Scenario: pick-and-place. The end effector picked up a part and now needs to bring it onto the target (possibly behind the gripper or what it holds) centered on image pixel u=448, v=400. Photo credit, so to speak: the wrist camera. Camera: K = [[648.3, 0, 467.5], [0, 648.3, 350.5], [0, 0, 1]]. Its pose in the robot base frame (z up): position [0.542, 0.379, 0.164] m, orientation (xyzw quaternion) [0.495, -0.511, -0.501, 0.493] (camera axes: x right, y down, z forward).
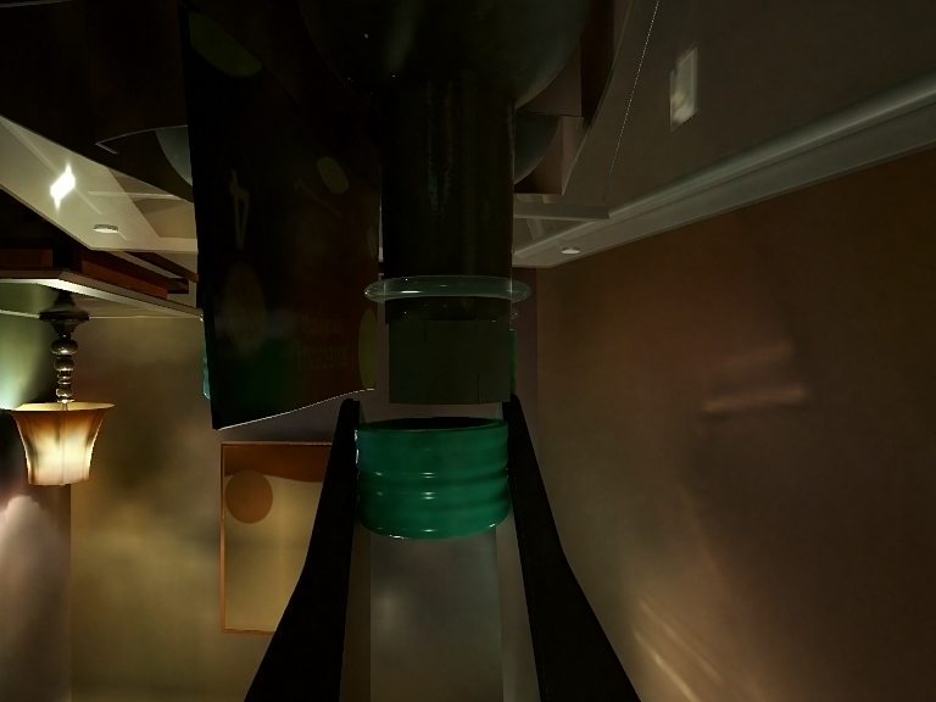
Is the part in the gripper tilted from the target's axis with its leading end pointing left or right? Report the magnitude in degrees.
1° left

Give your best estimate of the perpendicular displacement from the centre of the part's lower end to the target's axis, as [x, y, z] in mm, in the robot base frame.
[3.6, -3.1, 0.0]

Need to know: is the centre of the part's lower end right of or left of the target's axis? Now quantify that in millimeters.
2.9 mm left

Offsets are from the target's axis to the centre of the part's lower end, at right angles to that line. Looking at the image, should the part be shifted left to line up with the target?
No

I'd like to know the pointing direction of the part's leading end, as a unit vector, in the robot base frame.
[0.00, 0.02, -1.00]

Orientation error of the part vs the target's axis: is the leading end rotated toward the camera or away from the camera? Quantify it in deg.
0°

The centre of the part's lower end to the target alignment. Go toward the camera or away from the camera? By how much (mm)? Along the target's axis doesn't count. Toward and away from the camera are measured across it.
Can't tell exactly from this view: probably between 14.0 mm toward and 1.0 mm toward. A closer look or another angle would help.

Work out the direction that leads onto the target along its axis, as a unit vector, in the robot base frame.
[0.00, 0.00, -1.00]

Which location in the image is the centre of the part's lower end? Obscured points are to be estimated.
(431, 422)

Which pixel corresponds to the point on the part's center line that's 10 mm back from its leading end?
(433, 482)

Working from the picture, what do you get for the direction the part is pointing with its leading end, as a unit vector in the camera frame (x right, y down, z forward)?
[-0.03, -1.00, 0.02]

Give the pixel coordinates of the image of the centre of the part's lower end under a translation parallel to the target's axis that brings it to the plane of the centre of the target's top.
(431, 399)

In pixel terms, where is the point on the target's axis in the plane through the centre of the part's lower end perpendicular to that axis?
(449, 424)
